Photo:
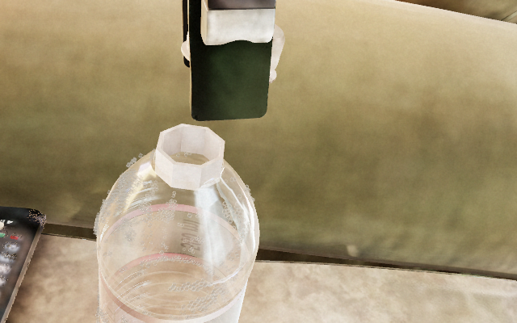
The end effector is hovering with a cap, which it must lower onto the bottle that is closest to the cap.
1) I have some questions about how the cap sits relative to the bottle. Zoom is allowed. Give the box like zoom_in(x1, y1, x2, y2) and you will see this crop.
zoom_in(110, 0, 380, 270)
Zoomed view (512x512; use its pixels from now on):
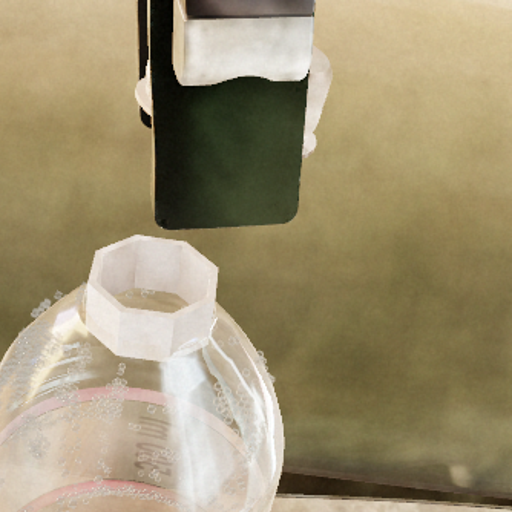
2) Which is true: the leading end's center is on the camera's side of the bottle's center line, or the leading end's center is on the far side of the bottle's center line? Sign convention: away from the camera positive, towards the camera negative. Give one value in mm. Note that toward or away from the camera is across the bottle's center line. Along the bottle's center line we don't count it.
-2.8
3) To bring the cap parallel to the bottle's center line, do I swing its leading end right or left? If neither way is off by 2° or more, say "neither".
right
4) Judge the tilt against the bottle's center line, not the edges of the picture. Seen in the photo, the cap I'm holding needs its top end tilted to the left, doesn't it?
Yes
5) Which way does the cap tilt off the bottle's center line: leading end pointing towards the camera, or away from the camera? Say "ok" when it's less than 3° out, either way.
towards
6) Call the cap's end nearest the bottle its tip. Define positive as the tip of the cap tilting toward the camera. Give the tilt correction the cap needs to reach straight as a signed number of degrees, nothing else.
-10
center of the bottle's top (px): (154, 275)
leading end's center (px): (225, 119)
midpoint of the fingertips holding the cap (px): (212, 162)
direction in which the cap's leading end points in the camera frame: [-0.31, 0.83, 0.47]
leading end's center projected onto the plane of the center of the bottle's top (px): (200, 290)
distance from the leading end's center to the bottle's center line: 9.1 mm
